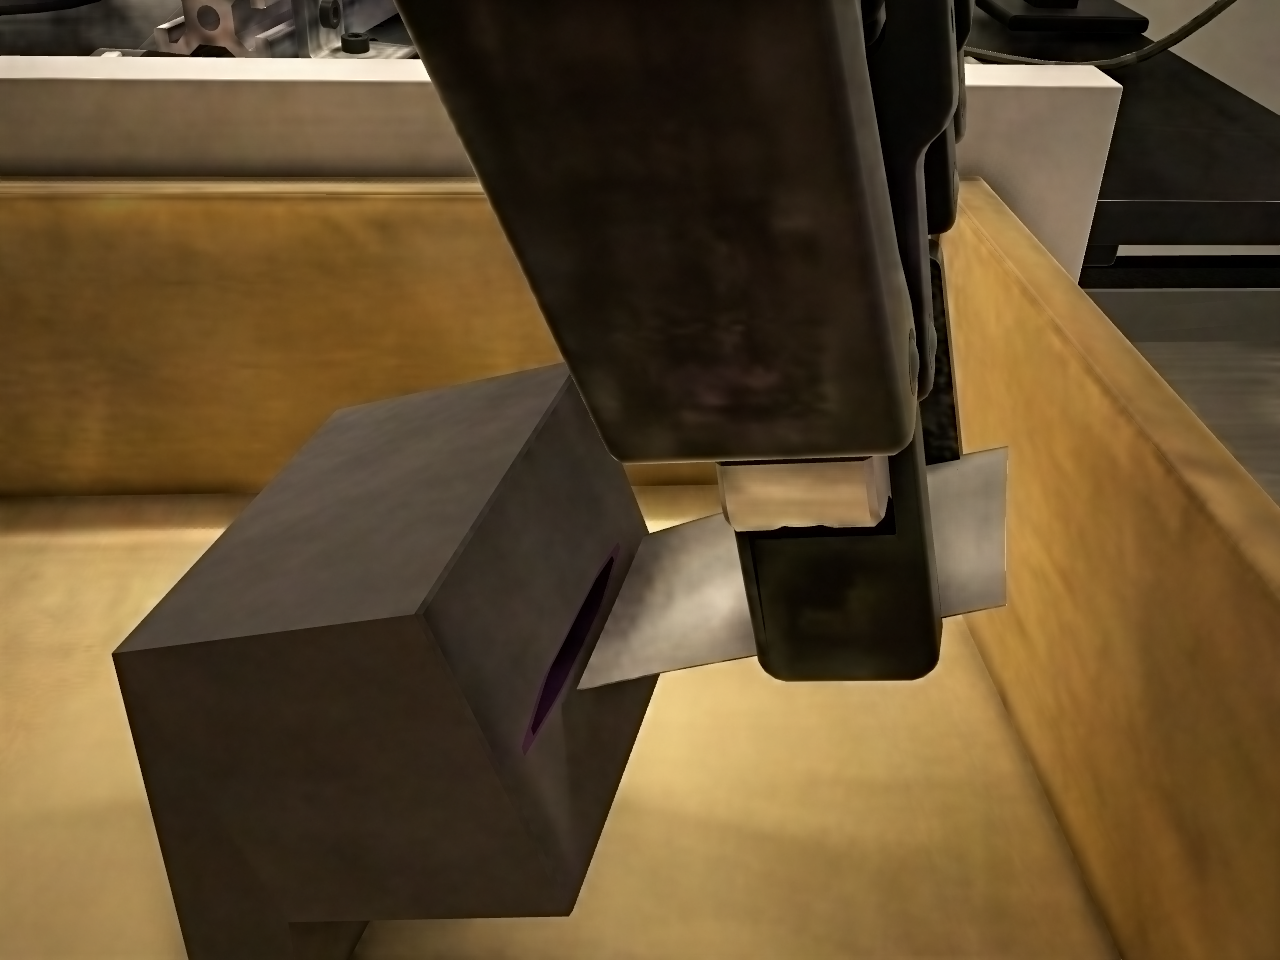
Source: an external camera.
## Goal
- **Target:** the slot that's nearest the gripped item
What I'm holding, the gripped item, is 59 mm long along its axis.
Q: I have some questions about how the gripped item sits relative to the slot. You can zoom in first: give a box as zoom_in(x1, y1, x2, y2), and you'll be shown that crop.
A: zoom_in(400, 280, 1070, 950)
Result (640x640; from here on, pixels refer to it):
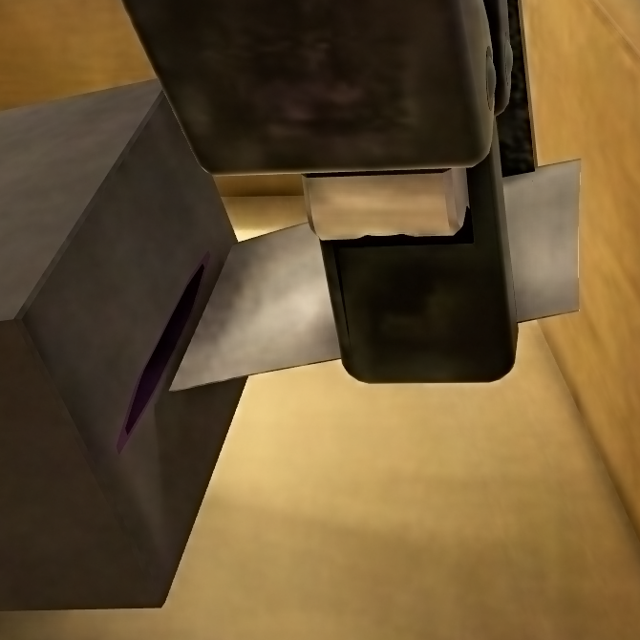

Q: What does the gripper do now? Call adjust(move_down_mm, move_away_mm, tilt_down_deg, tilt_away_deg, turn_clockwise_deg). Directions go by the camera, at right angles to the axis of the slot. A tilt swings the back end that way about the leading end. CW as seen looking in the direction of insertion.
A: adjust(3.7, -8.9, 6, 1, 0)

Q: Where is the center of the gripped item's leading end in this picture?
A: (201, 313)

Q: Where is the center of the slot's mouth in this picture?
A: (168, 341)

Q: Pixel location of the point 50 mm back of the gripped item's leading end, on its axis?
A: (518, 237)

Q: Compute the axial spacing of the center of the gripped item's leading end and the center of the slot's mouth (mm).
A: 2 mm

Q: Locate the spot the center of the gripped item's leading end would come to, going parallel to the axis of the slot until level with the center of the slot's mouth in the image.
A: (191, 314)
